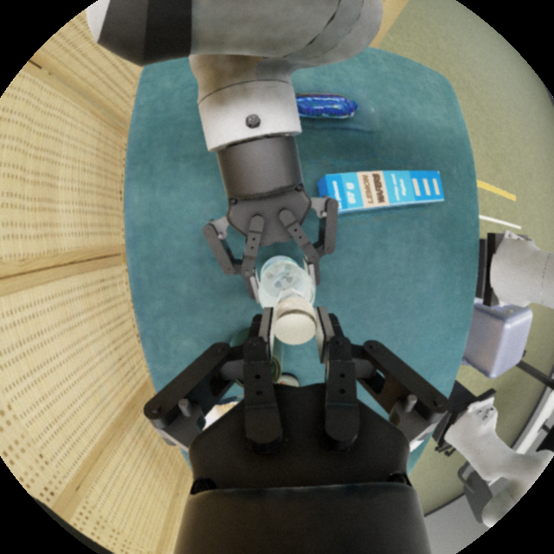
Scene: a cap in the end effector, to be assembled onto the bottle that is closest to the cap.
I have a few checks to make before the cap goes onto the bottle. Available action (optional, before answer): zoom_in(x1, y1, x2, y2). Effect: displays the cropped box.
zoom_in(250, 260, 350, 360)
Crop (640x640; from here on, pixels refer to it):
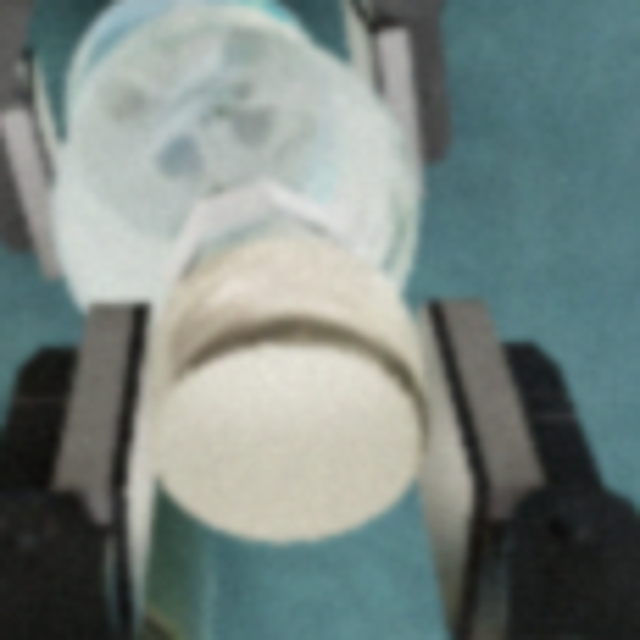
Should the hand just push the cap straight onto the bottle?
No. Swing the cap's tail end 10 deg right and 16 deg toward the camera, pivoting on its leading end. Then slide it straight on.
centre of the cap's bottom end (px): (283, 342)
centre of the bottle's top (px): (270, 303)
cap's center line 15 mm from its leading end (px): (288, 426)
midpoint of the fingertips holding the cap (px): (287, 402)
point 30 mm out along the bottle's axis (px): (300, 387)
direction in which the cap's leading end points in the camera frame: [0.03, -0.48, 0.88]
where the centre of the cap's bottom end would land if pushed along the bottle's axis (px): (269, 304)
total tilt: 19 deg
